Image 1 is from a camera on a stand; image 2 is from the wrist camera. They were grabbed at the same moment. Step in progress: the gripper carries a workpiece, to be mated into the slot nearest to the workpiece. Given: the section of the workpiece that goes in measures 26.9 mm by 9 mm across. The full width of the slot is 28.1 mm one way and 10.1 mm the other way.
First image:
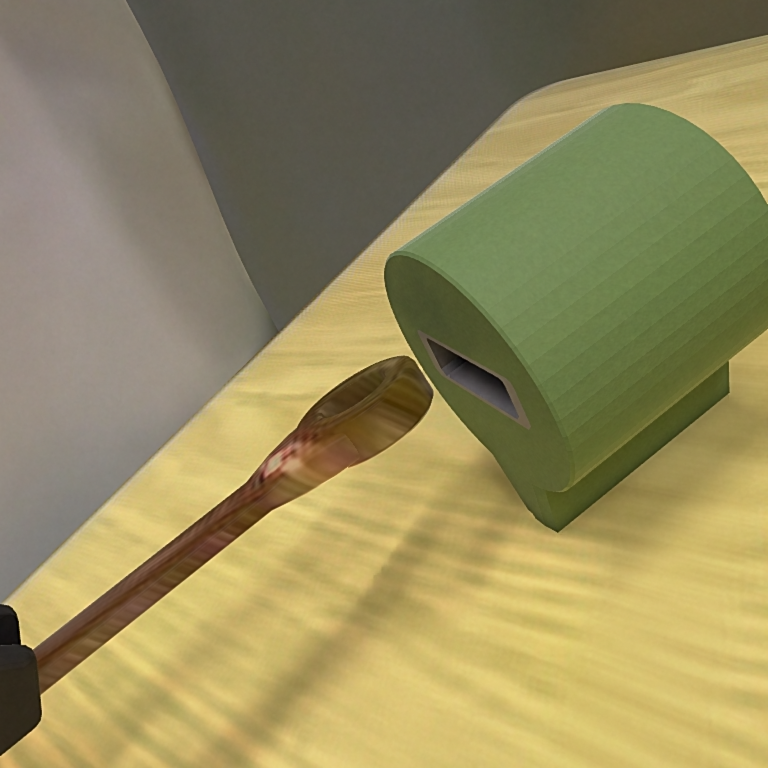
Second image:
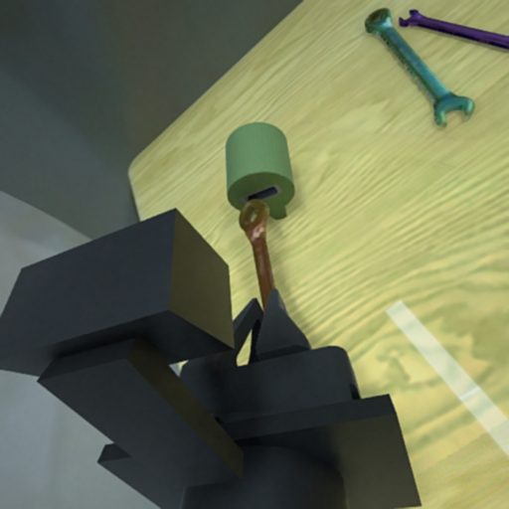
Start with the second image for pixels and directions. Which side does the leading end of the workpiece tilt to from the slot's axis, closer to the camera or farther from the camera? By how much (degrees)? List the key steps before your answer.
If it were straight, the workpiece would be seen about 54° from end-on
It's seen about 51° from end-on
Its rear end leans 54 - 51 = 3° closer to the camera, so its leading end points farther from the camera
=> farther, 3°
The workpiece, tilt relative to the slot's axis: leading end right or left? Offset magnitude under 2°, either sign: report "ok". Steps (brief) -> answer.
Leading end at (251, 203)
50 mm back along its center line: (261, 256)
If it were straight, that would be at (255, 258)
The difference has a component of 5.6 px right
At about 1.36 px/mm, that's 5.6 / 1.36 = 4.1 mm
Its rear end leans asin(4.1 / 50) = 5° that way, so its leading end points left
=> left
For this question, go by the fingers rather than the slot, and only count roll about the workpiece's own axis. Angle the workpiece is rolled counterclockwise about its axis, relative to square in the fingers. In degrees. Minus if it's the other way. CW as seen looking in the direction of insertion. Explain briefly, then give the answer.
Across its leading end, its midline runs from (246, 207) to (256, 199)
Square in the fingers, that would run from (244, 206) to (258, 200)
So it's rolled about 23° counterclockwise
=> 23
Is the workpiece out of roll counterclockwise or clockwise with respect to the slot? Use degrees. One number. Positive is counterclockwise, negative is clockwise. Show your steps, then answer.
Across its leading end, its midline runs from (246, 207) to (256, 199)
Matched to the slot, that would run from (245, 206) to (258, 200)
So it's rolled about 15° counterclockwise
=> 15
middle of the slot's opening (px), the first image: (470, 376)
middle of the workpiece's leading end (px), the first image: (416, 371)
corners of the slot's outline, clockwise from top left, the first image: (424, 336), (502, 379), (521, 422), (443, 373)
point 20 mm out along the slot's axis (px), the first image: (387, 437)
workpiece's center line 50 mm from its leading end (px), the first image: (209, 534)
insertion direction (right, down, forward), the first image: [0.79, -0.58, 0.19]
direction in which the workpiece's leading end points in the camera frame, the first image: [0.75, -0.59, 0.29]
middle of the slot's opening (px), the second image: (261, 195)
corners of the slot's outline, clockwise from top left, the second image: (243, 198), (273, 185), (279, 192), (249, 204)
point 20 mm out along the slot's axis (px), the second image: (263, 215)
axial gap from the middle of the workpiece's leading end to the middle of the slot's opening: 6.8 mm
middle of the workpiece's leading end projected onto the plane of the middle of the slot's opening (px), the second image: (250, 196)
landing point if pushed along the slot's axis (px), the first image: (443, 352)
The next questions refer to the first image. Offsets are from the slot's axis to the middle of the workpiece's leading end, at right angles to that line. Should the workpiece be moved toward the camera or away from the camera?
toward the camera
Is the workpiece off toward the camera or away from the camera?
away from the camera
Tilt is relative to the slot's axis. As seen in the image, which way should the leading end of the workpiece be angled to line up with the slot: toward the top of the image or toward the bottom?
bottom
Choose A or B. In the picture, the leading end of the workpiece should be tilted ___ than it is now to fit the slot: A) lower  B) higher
A
